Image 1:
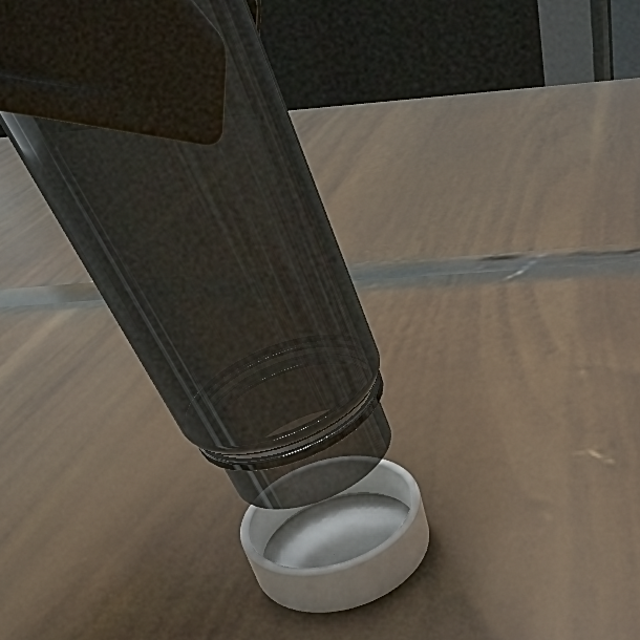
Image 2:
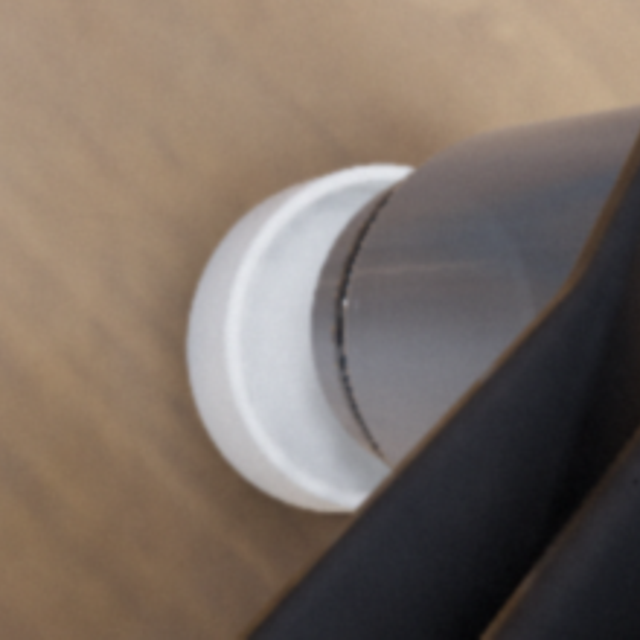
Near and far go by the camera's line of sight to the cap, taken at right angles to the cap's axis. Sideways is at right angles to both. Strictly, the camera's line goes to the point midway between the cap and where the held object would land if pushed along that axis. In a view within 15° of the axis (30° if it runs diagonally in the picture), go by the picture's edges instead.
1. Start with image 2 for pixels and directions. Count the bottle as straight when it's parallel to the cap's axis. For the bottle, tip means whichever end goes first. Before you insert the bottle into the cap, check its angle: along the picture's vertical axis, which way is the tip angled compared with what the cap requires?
Up
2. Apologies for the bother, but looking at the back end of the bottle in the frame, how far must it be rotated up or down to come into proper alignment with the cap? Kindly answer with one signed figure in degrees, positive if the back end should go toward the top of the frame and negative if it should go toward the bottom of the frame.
+4°
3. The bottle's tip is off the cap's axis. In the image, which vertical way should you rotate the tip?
Down
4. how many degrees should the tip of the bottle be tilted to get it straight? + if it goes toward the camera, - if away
+4°
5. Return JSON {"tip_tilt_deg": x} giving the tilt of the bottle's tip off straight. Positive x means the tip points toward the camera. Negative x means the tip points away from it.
{"tip_tilt_deg": -4}
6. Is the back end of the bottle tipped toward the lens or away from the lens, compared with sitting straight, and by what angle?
Toward the lens, 4°
